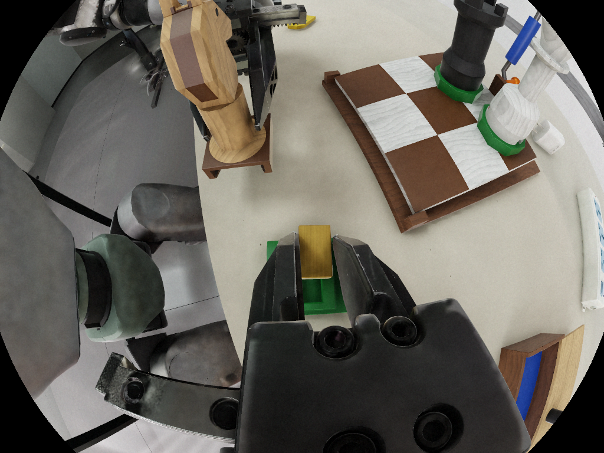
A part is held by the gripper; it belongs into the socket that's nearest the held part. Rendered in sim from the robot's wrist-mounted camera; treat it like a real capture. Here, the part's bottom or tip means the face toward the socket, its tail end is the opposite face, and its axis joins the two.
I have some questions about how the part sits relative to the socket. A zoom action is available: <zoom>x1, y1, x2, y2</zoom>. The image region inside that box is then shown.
<zoom>220, 180, 380, 340</zoom>
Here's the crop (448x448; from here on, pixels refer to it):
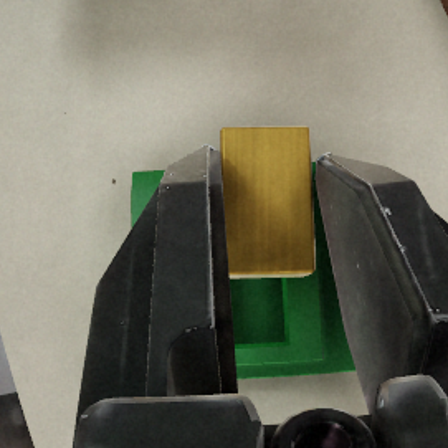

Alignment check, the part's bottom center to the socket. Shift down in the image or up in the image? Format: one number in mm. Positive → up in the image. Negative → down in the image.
-12.8

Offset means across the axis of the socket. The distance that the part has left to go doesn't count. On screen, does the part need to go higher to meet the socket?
No
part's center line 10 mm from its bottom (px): (265, 202)

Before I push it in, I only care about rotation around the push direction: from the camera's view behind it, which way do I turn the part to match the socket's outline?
Counterclockwise

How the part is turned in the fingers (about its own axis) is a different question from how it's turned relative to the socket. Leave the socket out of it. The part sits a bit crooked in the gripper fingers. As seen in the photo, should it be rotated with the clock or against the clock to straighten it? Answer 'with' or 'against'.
against

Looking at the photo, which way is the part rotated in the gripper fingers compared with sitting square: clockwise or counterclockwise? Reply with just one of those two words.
clockwise
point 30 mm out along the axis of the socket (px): (238, 266)
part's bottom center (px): (263, 210)

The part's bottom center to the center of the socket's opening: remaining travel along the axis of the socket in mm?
Unclear when looking along the axis: roughly 0 to 8 mm. A look from the side would settle it.
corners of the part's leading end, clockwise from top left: (220, 145), (301, 144), (306, 276), (222, 278)
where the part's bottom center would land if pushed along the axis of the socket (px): (262, 212)
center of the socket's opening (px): (241, 277)

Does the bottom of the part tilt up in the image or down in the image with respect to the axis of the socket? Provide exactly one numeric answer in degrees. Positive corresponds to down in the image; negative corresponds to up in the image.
-1

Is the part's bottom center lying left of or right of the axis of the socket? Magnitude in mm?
4.3 mm right

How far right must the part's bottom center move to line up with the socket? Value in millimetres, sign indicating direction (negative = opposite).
-4.3
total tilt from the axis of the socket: 2°
